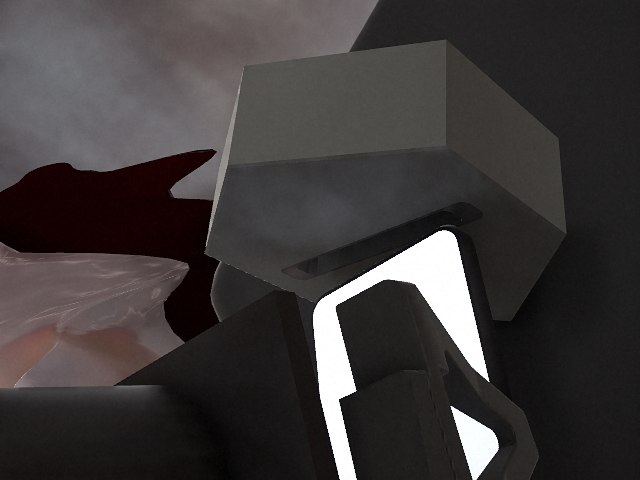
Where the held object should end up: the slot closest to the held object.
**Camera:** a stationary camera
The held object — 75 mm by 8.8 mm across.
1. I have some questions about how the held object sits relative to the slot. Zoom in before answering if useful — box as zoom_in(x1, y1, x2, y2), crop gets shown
zoom_in(320, 100, 620, 400)
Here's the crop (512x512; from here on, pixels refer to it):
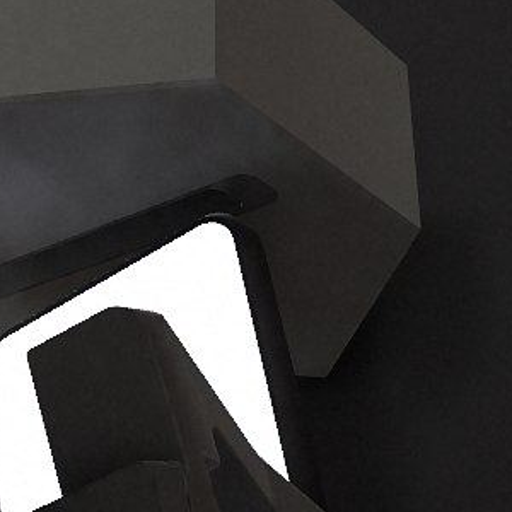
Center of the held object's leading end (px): [108, 279]
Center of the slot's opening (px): [89, 249]
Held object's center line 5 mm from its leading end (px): [111, 299]
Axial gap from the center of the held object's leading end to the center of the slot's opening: 8.0 mm
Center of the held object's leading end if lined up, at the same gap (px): [88, 281]
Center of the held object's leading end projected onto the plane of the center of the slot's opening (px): [109, 247]
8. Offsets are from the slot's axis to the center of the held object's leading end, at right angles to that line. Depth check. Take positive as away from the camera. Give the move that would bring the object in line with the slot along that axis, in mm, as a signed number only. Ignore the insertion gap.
+1.6
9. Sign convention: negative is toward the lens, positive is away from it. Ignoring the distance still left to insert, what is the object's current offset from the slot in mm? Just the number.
-1.6
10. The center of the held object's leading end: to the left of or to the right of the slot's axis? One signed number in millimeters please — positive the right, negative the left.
4.3
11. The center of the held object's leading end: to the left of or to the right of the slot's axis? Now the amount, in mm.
Right, 4.3 mm
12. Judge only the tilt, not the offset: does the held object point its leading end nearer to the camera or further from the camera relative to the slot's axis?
Further
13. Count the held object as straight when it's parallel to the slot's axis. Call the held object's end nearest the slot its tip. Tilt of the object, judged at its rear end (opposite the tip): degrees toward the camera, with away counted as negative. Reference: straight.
6°
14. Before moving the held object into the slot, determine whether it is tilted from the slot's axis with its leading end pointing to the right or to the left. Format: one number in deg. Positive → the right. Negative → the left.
-10
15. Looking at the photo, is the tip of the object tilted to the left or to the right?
To the left.
